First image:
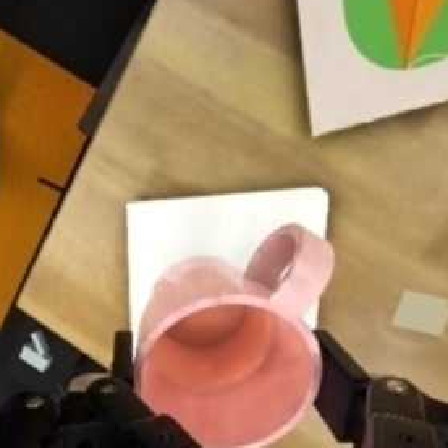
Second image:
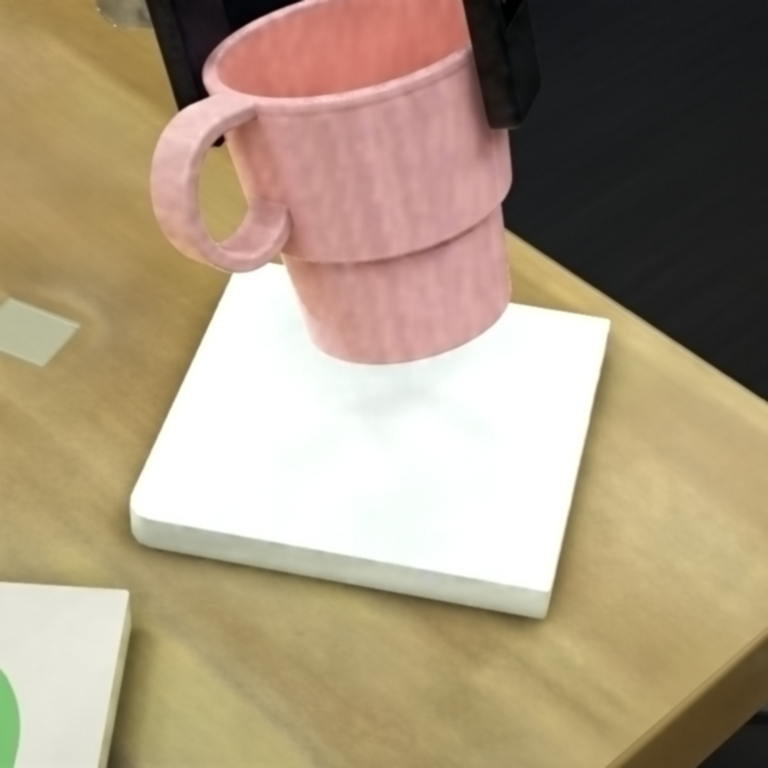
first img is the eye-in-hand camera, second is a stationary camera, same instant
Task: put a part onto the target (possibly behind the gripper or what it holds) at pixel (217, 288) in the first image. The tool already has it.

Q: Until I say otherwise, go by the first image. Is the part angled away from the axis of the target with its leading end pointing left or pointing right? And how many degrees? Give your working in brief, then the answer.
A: Leading end at (199, 305)
50 mm back along its center line: (217, 359)
If it were straight, that would be at (176, 339)
The difference has a component of 41.5 px right
At about 2.8 px/mm, that's 41.5 / 2.8 = 14.8 mm
Its tail end leans asin(14.8 / 50) = 17° that way, so its leading end points left
=> 17° left

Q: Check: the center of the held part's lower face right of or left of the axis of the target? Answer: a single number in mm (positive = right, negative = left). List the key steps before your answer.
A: Leading end at (199, 305), target at (217, 288)
Gap along the axis ≈ 31.6 mm
Pushed straight on, it lands at (209, 290)
Its miss has a component of 8.4 px left
Scale that way ≈ 1.97 px/mm
Offset = 8.4 / 1.97 = 4.3 mm
=> -4.3

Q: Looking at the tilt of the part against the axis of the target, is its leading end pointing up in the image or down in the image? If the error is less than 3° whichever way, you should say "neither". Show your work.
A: Leading end at (199, 305)
50 mm back along its center line: (217, 359)
If it were straight, that would be at (176, 339)
The difference has a component of 18.6 px down in the image
At about 2.63 px/mm, that's 18.6 / 2.63 = 7.1 mm
Its tail end leans asin(7.1 / 50) = 8° that way, so its leading end points up in the image
=> Up

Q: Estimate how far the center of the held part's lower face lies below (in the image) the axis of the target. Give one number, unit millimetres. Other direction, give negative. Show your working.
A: Leading end at (199, 305), target at (217, 288)
Gap along the axis ≈ 31.6 mm
Pushed straight on, it lands at (209, 290)
Its miss has a component of 2.5 px down in the image
Scale that way ≈ 1.92 px/mm
Offset = 2.5 / 1.92 = 1.3 mm
=> +1.3
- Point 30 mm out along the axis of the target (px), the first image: (209, 302)
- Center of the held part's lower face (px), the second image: (408, 311)
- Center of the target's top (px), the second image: (382, 410)
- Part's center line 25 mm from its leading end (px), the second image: (387, 212)
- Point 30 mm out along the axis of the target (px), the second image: (388, 316)
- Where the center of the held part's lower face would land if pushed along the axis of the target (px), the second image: (400, 410)

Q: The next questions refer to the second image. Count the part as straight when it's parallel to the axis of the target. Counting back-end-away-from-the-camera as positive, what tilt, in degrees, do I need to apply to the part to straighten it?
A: -12 degrees

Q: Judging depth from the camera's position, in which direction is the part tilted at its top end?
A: Away from the camera's position
